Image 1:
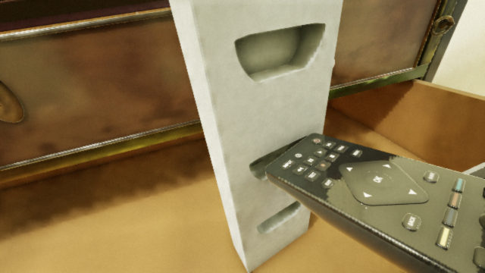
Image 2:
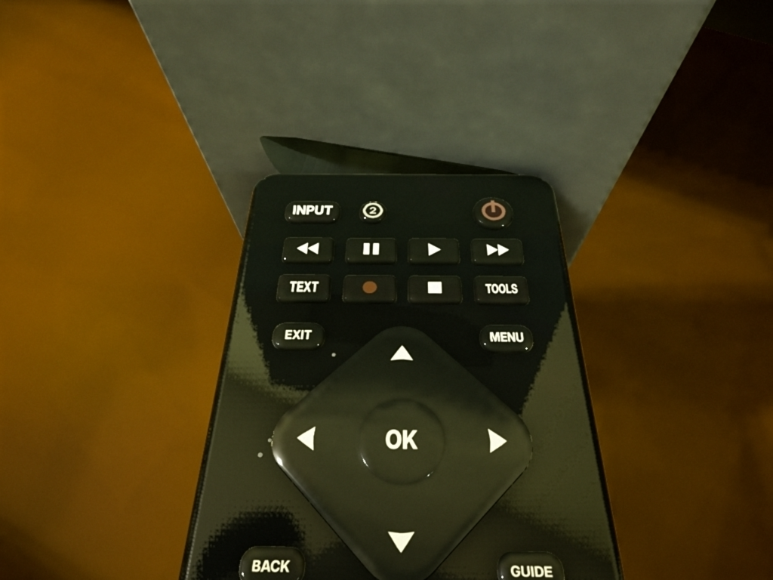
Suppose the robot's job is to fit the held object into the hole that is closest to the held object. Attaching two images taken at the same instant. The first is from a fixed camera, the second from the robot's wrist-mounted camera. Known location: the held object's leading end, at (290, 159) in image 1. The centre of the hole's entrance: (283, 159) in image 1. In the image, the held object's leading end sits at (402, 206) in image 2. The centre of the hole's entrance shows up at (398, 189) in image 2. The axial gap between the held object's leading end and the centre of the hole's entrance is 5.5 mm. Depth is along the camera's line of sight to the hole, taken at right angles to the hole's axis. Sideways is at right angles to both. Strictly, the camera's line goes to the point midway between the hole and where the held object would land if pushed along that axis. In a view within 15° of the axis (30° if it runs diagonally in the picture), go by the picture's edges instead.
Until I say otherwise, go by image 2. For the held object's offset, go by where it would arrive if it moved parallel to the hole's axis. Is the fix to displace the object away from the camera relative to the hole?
Yes
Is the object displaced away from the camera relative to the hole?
No
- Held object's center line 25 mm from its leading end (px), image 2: (401, 314)
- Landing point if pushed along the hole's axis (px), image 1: (285, 155)
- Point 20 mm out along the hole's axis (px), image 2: (376, 272)
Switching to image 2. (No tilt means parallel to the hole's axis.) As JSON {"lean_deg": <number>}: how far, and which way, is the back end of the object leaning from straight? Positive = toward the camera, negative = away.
{"lean_deg": 8}
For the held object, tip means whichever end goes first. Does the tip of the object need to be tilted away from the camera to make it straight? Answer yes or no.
no
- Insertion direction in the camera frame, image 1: [-0.49, -0.43, 0.75]
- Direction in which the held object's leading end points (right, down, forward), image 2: [0.02, -0.84, 0.54]
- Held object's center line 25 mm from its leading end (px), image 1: (324, 174)
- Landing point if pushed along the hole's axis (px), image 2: (407, 184)
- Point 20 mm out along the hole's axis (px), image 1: (303, 175)
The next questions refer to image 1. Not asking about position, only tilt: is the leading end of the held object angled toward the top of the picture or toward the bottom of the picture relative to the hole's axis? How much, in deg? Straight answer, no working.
13° down
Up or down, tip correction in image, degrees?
Up 13°
